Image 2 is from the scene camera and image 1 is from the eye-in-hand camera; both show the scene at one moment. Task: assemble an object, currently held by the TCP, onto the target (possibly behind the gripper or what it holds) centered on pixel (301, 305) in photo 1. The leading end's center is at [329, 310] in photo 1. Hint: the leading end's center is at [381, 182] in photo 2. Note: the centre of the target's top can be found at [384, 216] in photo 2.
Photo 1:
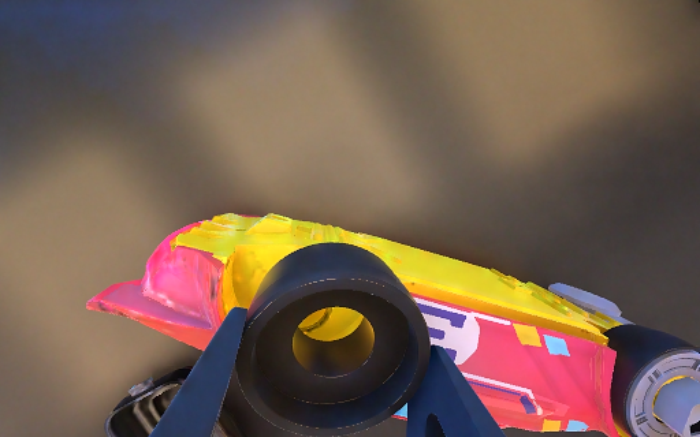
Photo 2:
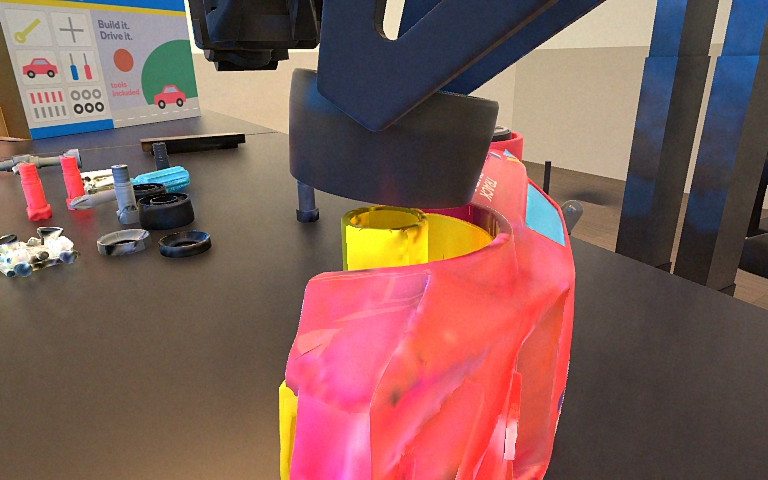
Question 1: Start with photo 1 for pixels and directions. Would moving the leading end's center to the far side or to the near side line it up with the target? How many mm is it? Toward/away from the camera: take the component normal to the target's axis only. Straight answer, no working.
1 mm to the far side

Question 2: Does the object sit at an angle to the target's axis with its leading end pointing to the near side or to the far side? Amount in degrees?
10° to the near side
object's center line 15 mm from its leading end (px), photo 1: [334, 342]
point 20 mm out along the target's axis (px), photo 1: [298, 335]
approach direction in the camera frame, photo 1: [-0.10, -0.14, 0.98]
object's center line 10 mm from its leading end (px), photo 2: [388, 141]
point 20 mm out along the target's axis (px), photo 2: [382, 128]
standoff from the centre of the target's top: 6 mm
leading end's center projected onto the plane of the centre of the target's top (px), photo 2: [381, 205]
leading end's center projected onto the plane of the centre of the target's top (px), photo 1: [328, 302]

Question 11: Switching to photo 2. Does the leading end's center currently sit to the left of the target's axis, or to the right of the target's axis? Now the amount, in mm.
1 mm left

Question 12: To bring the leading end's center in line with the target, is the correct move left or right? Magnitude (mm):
1 mm right
